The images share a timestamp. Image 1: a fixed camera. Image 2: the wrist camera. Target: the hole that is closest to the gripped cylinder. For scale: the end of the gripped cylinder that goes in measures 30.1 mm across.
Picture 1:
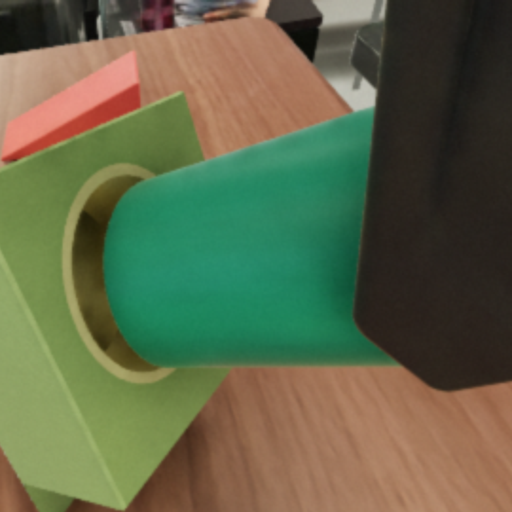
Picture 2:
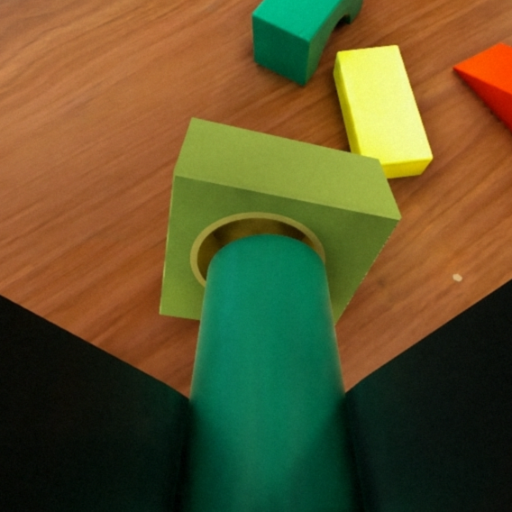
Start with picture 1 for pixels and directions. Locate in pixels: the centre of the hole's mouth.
[143, 274]
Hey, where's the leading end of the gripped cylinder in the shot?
[163, 275]
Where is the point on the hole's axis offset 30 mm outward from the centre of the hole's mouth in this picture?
[340, 246]
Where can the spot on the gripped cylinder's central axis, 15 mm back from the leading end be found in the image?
[249, 263]
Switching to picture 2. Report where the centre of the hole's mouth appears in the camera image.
[257, 264]
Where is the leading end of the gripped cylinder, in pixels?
[266, 274]
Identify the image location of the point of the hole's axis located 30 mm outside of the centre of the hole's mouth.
[253, 377]
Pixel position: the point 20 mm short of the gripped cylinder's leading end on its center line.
[266, 345]
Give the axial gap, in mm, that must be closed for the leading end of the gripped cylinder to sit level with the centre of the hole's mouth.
1.6 mm
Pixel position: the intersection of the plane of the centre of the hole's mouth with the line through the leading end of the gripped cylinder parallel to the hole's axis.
[266, 270]
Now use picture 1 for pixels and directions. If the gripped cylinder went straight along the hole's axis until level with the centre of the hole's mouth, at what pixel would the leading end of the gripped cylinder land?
[155, 276]
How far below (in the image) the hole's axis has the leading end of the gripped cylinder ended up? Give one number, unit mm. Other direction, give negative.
0.5
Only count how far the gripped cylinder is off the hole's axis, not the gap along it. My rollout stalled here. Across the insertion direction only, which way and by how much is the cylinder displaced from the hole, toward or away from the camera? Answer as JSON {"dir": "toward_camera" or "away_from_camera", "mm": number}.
{"dir": "away_from_camera", "mm": 3.1}
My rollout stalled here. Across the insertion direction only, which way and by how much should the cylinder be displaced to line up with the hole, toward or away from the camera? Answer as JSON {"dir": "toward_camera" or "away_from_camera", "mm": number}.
{"dir": "toward_camera", "mm": 3.1}
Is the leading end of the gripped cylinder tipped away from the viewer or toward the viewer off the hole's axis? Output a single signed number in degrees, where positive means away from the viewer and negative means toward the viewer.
-1
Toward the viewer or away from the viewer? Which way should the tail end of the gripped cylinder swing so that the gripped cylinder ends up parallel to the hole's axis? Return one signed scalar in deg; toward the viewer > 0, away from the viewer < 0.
1
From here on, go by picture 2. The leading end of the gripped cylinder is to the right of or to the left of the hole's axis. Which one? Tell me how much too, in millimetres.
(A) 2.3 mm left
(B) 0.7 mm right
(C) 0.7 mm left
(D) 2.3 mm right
D
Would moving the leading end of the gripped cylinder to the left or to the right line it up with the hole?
Left
